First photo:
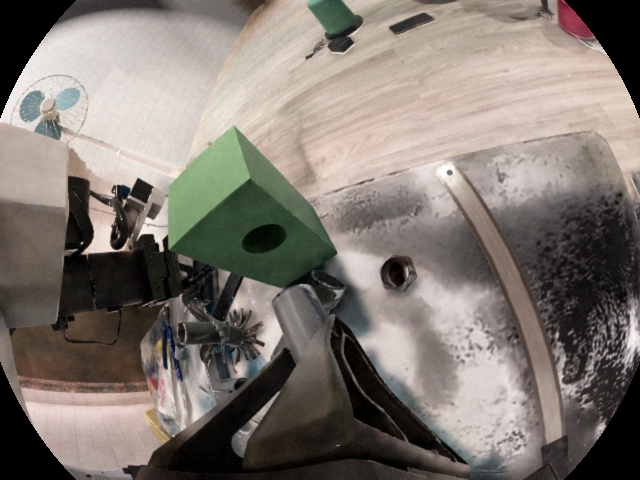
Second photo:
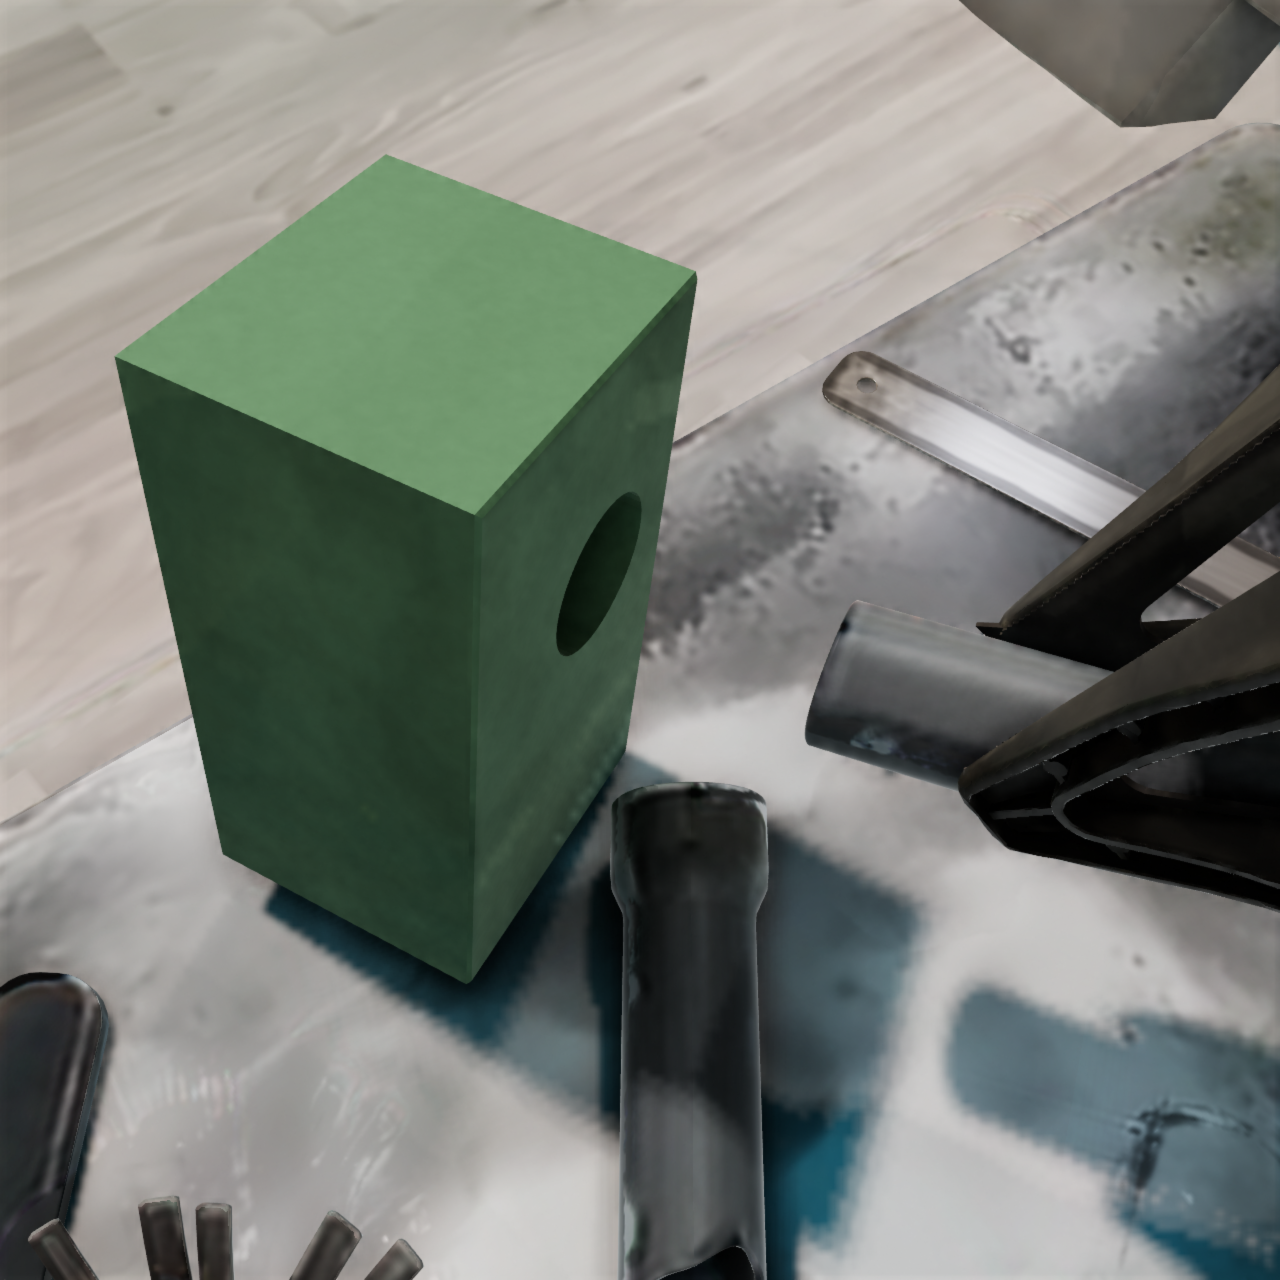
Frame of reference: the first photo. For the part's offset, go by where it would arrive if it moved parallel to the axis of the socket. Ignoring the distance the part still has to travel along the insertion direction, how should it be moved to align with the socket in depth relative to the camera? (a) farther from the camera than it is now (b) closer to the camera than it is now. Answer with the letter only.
b

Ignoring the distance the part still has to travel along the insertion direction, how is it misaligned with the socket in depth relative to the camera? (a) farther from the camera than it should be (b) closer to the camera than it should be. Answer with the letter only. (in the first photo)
a

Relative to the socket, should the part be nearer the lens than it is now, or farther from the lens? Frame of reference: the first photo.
Nearer

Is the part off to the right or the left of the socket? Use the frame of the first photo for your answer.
It's off to the right.

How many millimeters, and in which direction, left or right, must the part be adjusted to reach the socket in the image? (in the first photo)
3 mm, left

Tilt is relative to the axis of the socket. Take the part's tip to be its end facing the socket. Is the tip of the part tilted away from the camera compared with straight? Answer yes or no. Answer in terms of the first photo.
yes

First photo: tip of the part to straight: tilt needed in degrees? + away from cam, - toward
-7°
